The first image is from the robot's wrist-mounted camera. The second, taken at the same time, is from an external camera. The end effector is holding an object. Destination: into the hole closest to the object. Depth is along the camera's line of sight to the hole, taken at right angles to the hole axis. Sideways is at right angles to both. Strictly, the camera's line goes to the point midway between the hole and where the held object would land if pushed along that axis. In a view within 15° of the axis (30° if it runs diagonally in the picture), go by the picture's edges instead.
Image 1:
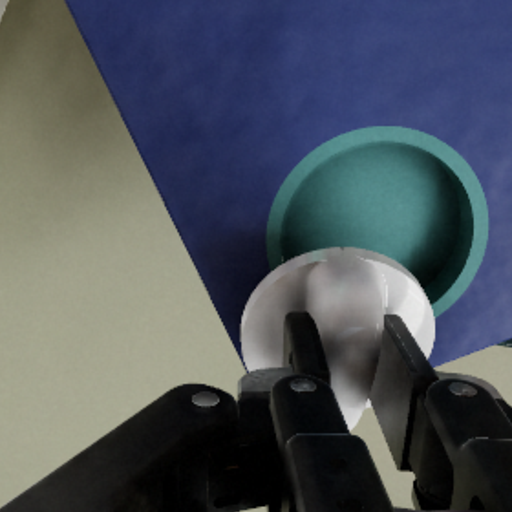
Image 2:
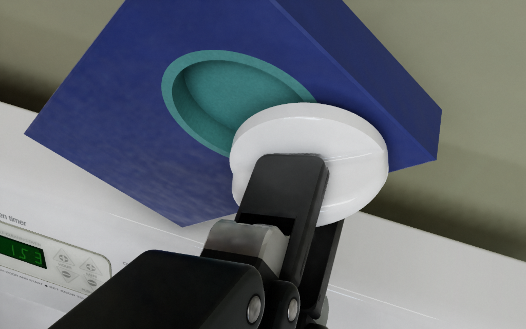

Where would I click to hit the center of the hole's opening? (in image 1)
(376, 237)
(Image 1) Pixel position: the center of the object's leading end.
(334, 329)
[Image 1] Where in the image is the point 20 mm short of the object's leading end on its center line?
(346, 377)
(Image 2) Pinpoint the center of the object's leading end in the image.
(308, 158)
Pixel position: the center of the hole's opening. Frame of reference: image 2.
(242, 117)
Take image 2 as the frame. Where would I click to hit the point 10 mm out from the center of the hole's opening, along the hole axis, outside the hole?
(232, 139)
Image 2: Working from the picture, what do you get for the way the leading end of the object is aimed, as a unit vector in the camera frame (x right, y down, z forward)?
[0.13, -0.79, 0.60]
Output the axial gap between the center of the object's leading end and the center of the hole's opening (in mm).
9 mm
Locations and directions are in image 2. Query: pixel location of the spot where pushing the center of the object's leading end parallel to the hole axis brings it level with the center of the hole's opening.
(314, 136)
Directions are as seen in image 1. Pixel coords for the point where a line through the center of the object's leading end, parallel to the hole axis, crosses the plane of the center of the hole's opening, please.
(329, 316)
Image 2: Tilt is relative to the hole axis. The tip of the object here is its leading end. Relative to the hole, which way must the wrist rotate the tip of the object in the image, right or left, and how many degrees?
Right, 8 degrees
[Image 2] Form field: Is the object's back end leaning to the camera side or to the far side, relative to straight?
The back end leans 6° to the camera side.
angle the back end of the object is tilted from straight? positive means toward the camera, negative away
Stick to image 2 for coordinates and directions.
+6°
